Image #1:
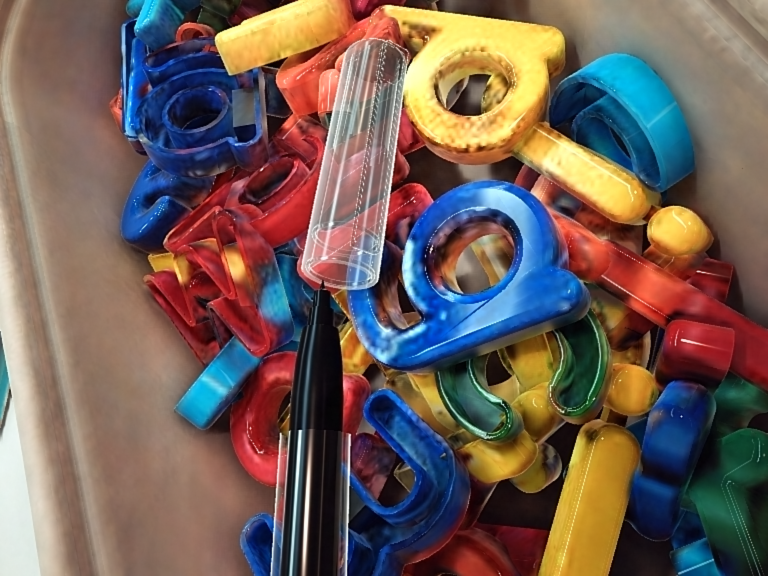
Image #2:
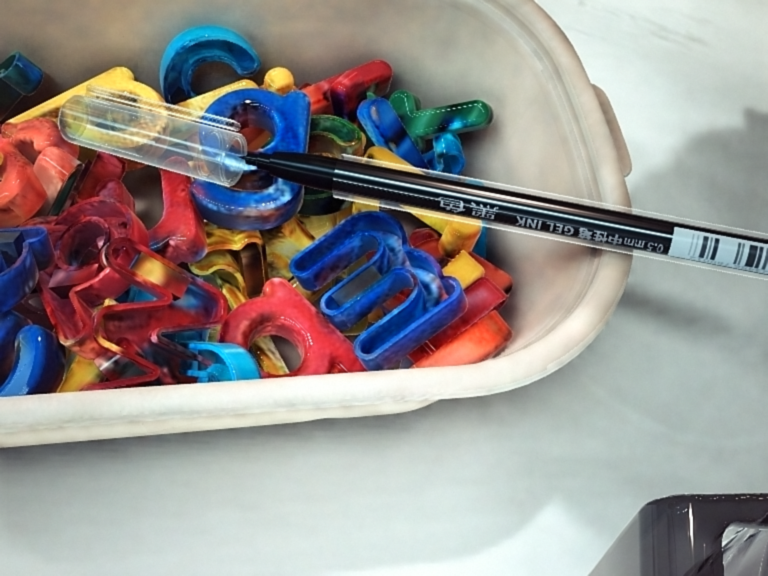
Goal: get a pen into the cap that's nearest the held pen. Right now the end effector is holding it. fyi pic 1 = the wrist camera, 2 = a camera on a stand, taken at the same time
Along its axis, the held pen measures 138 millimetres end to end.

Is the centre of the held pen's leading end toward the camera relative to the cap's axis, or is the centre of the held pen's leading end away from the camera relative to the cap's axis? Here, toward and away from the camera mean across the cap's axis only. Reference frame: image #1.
Toward
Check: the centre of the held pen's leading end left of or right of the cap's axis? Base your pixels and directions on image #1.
Left
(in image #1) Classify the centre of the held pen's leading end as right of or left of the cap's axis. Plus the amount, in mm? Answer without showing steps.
Left, 2.1 mm
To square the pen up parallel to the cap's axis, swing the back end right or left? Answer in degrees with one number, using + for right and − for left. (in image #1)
-7
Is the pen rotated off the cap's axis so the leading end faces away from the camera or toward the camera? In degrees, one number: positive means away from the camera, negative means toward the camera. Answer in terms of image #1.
2
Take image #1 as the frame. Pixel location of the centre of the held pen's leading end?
(322, 278)
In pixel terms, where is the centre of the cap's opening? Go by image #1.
(339, 275)
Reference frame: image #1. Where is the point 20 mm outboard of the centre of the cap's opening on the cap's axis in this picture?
(314, 428)
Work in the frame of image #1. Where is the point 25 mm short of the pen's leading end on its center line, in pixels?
(313, 482)
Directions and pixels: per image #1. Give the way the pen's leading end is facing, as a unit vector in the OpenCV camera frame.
[0.00, -0.93, 0.37]
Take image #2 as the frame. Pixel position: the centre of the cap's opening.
(235, 160)
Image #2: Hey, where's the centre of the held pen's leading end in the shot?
(237, 156)
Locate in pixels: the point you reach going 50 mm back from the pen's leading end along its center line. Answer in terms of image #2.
(500, 206)
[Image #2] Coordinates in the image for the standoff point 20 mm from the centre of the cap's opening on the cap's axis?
(331, 185)
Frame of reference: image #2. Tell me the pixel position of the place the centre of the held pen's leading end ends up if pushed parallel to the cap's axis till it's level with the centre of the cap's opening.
(230, 154)
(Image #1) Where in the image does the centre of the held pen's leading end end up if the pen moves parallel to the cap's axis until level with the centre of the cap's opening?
(324, 268)
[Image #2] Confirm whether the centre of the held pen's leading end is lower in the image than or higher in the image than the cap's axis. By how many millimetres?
Higher, 0.8 mm
